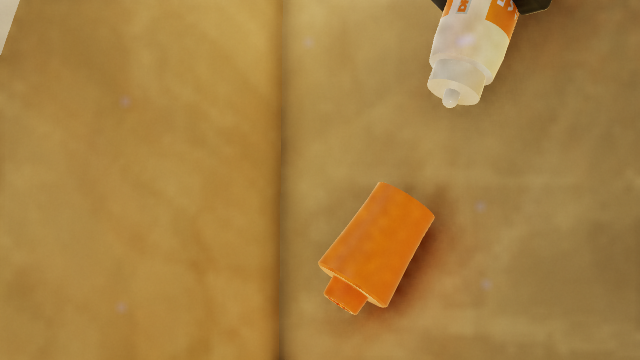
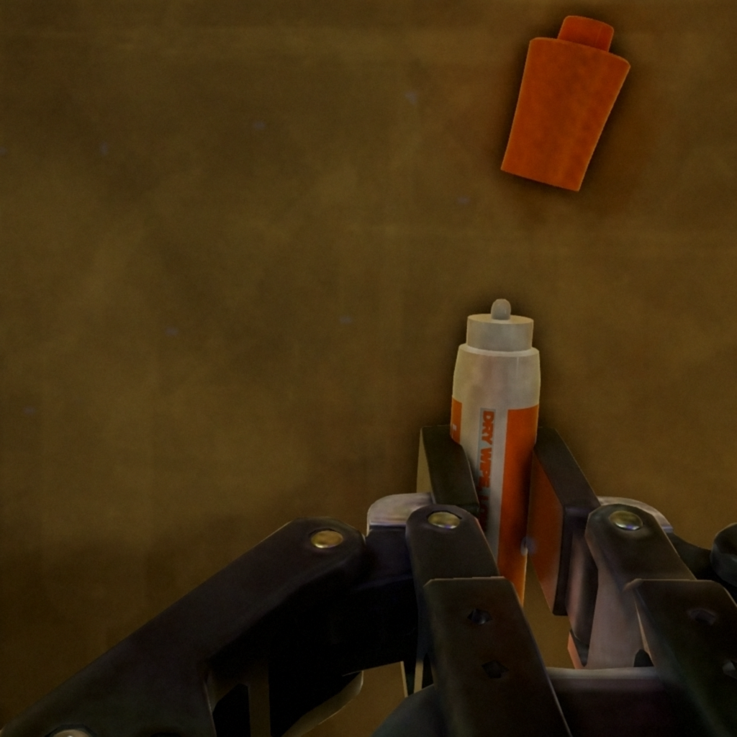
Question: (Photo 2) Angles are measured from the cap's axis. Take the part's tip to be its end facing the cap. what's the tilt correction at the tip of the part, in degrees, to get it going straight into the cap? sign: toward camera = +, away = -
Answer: +3°
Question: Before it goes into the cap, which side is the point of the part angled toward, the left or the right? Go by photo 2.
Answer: It's angled toward the left.
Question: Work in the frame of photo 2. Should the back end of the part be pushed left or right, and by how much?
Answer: Left, 14°
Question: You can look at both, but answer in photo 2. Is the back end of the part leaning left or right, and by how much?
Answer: Right, 14°
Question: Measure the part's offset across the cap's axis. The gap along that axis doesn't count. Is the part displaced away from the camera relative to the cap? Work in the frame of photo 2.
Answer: No
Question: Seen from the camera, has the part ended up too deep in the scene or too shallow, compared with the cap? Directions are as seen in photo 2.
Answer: Too shallow
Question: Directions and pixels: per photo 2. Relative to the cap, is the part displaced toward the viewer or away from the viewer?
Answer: Toward the viewer
